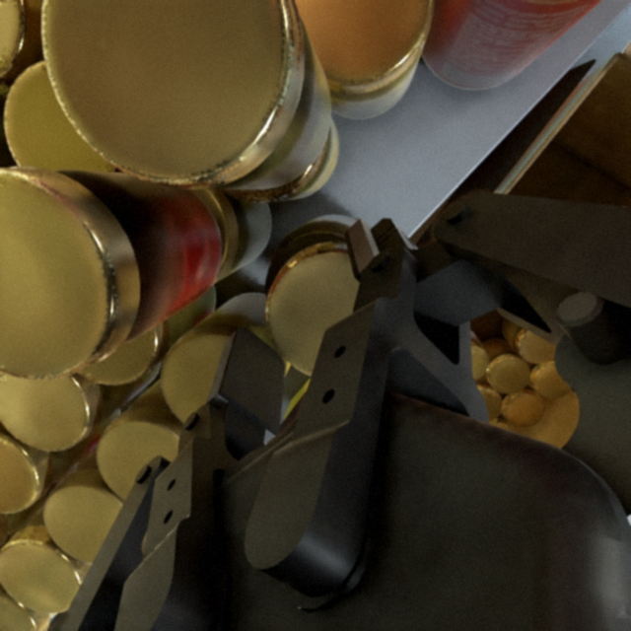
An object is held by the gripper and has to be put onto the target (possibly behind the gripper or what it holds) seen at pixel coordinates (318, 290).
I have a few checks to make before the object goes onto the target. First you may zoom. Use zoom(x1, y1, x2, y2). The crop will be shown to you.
zoom(230, 190, 500, 460)
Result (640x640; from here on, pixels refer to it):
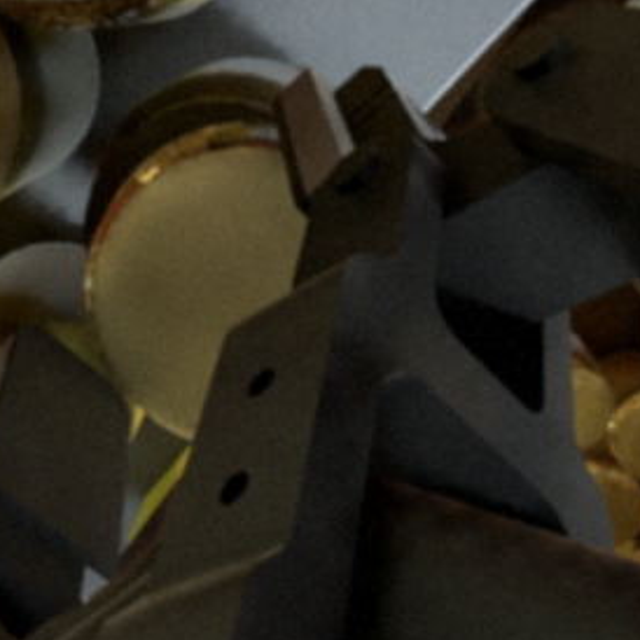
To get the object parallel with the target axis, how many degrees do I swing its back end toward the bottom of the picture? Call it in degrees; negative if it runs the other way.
-4
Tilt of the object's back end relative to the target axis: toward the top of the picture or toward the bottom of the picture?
Down
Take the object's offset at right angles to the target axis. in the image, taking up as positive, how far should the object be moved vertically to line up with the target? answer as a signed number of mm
+4.8 mm
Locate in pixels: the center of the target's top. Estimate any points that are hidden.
(211, 238)
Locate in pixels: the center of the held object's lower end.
(254, 283)
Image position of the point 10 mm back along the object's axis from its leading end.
(247, 305)
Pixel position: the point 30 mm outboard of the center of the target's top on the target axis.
(185, 287)
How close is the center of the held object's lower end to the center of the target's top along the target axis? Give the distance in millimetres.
Hard to tell when looking along the axis: roughly 0 to 14 mm. A side view would help.
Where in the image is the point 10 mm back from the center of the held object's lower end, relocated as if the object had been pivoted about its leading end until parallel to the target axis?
(248, 301)
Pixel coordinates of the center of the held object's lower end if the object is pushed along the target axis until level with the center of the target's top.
(258, 268)
